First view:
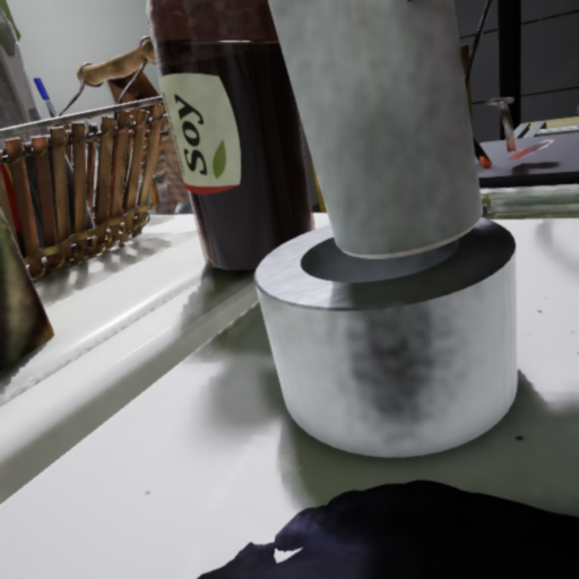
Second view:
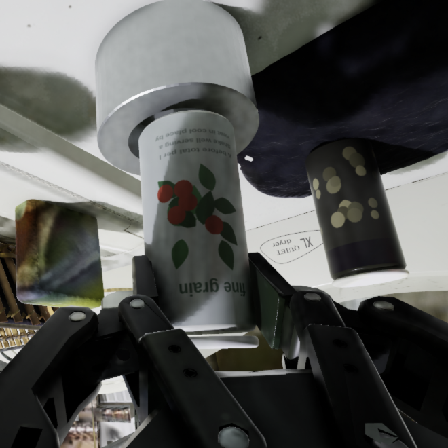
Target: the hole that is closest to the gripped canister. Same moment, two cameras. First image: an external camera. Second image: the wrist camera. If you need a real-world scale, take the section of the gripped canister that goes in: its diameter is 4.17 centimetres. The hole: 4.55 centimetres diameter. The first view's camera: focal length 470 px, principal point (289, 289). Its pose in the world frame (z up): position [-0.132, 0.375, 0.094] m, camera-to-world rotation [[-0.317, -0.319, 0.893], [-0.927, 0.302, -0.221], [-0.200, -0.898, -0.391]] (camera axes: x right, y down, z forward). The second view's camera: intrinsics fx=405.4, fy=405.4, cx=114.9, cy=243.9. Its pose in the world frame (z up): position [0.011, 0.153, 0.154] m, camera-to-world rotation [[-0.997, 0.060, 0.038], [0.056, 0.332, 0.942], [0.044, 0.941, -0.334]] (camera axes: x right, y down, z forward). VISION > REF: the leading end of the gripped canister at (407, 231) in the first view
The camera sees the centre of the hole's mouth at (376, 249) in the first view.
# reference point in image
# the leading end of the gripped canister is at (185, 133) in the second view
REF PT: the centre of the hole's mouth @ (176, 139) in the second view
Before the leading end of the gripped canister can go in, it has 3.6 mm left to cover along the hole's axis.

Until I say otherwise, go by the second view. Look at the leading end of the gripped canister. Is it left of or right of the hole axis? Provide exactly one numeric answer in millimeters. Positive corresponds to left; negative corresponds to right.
-4
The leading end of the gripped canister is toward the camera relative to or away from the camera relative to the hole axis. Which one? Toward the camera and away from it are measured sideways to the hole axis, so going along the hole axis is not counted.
Toward
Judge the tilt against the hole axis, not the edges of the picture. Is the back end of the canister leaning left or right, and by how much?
Left, 3°
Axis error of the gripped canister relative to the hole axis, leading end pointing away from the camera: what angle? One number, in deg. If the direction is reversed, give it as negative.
-5
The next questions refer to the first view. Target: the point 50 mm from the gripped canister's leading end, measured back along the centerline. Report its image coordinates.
(367, 47)
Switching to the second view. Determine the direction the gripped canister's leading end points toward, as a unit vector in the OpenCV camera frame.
[-0.02, -0.97, 0.24]
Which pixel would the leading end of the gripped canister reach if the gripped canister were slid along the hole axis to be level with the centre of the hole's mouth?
(184, 127)
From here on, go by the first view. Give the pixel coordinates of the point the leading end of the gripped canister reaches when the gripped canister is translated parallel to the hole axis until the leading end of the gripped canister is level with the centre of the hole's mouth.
(409, 242)
